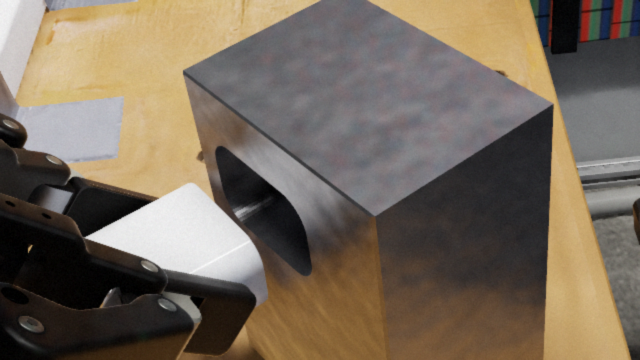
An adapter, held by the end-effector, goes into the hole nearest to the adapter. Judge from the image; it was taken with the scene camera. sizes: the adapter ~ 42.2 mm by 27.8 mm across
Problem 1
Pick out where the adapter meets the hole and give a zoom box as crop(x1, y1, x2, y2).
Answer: crop(70, 70, 360, 360)
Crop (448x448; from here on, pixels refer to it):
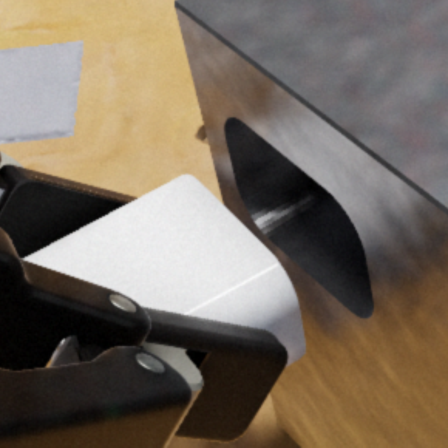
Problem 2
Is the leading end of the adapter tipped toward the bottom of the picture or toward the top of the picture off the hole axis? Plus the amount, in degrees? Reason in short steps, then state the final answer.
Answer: Leading end at [243, 263]
10 mm back along its center line: [200, 288]
If it were straight, that would be at [200, 289]
The difference has a component of 1.3 px toward the top of the picture
At about 5.18 px/mm, that's 1.3 / 5.18 = 0.3 mm
Its rear end leans asin(0.3 / 10) = 2° that way, so its leading end points toward the bottom of the picture
Answer: 2 degrees down
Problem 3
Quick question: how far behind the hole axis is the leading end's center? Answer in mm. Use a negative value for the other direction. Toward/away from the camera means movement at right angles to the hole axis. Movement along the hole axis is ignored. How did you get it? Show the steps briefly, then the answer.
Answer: Leading end at [243, 263], hole at [296, 216]
Gap along the axis ≈ 4.1 mm
Pushed straight in, it lands at [260, 253]
Its miss has a component of 50.0 px away from the viewer
Scale that way ≈ 1.74 px/mm
Offset = 50.0 / 1.74 = 28.7 mm
Answer: 28.7
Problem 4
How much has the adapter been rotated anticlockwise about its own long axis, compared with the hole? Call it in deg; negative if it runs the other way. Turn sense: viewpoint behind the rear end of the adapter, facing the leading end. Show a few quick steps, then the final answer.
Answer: Across its leading end, its midline runs from [187, 207] to [304, 325]
Matched to the hole, that would run from [188, 210] to [303, 321]
So it's rolled about 3° clockwise
Answer: -3
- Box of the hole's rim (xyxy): [224, 118, 373, 318]
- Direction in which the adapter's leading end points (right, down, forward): [0.80, -0.45, 0.40]
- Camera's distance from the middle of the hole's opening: 28.7 cm
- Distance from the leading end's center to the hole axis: 28.7 mm
